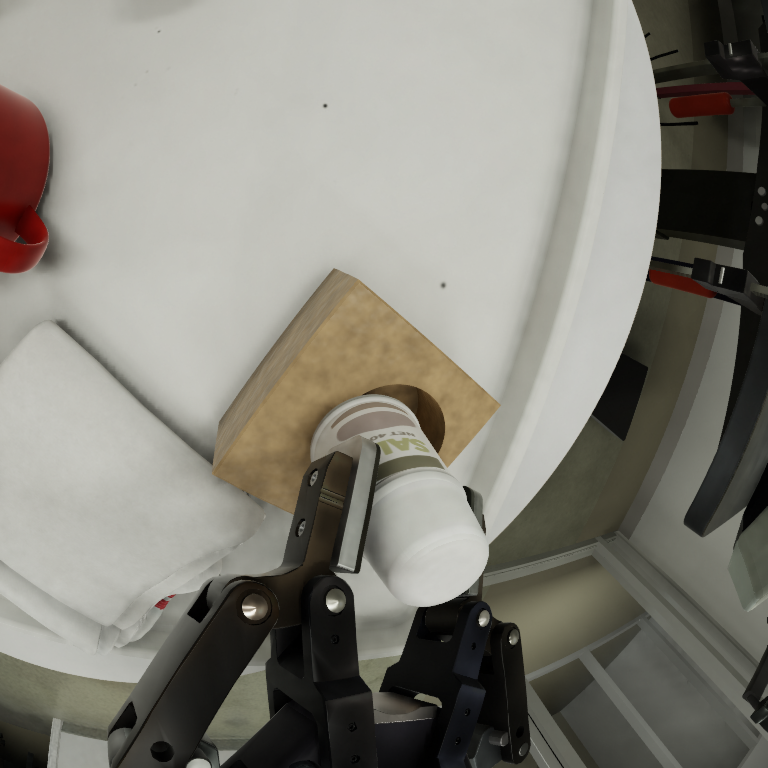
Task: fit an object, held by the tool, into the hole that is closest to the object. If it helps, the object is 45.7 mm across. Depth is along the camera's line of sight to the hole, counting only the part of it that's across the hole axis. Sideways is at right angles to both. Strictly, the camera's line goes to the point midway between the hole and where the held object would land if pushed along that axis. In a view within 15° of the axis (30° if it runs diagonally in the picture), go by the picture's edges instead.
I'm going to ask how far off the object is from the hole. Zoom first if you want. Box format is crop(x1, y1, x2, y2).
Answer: crop(220, 360, 520, 660)
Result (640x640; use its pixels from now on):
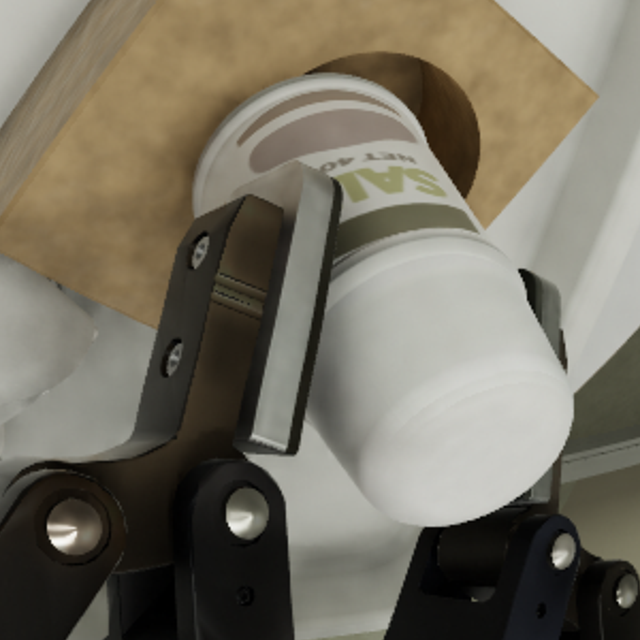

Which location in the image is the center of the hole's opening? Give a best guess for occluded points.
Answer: (362, 172)

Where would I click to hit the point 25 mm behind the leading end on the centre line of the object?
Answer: (356, 259)

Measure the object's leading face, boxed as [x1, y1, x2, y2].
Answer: [192, 72, 425, 285]

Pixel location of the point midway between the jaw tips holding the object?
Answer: (400, 238)

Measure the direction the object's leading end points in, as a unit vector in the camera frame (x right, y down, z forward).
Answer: [-0.32, -0.34, 0.88]

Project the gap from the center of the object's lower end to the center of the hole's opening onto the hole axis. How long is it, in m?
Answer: 0.001 m

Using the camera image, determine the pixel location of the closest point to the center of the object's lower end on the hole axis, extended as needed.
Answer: (365, 176)

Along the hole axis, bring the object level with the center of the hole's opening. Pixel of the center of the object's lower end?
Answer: (310, 181)

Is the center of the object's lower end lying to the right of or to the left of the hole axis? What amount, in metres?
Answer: 0.009 m left

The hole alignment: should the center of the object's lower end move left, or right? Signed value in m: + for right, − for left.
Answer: 0.009

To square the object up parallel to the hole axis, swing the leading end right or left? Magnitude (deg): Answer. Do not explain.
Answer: 1 degree right

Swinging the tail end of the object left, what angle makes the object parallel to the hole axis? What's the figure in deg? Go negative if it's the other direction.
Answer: 1
